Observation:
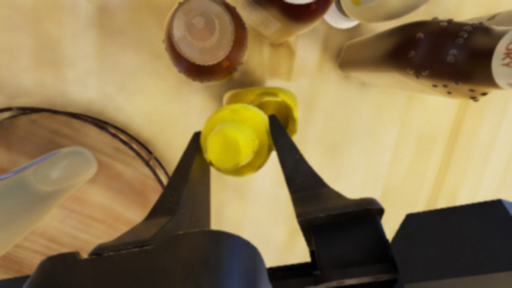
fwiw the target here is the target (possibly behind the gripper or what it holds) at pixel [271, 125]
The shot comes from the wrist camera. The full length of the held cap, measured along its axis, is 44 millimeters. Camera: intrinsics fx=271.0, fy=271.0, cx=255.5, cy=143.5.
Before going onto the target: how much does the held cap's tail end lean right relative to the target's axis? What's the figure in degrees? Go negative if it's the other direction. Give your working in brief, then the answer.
Leading end at [241, 137]
30 mm back along its center line: [230, 145]
If it were straight, that would be at [245, 151]
The difference has a component of 14.7 px left
At about 1.99 px/mm, that's 14.7 / 1.99 = 7.4 mm
Its tail end leans asin(7.4 / 30) = 14° that way, so its leading end points right
Answer: -14

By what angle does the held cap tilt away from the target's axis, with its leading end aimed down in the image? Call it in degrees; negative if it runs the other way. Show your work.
Leading end at [241, 137]
30 mm back along its center line: [230, 145]
If it were straight, that would be at [245, 151]
The difference has a component of 5.7 px up in the image
At about 1.92 px/mm, that's 5.7 / 1.92 = 3.0 mm
Its tail end leans asin(3.0 / 30) = 6° that way, so its leading end points down in the image
Answer: 6

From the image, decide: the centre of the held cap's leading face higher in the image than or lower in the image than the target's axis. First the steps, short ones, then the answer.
Leading end at [241, 137], target at [271, 125]
Gap along the axis ≈ 6.7 mm
Pushed straight on, it lands at [240, 135]
Its miss has a component of 9.2 px down in the image
Scale that way ≈ 1.54 px/mm
Offset = 9.2 / 1.54 = 6.0 mm
Answer: Lower

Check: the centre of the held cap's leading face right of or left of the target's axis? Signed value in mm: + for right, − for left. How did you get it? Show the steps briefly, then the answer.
Leading end at [241, 137], target at [271, 125]
Gap along the axis ≈ 6.7 mm
Pushed straight on, it lands at [240, 135]
Its miss has a component of 30.9 px left
Scale that way ≈ 1.56 px/mm
Offset = 30.9 / 1.56 = 19.8 mm
Answer: -19.8
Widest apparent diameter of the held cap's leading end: 68 px
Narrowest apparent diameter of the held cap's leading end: 66 px
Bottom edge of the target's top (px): [270, 151]
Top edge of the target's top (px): [271, 97]
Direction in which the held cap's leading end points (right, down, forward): [0.12, -0.16, 0.98]
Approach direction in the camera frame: [-0.13, -0.25, 0.96]
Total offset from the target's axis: 20.6 mm
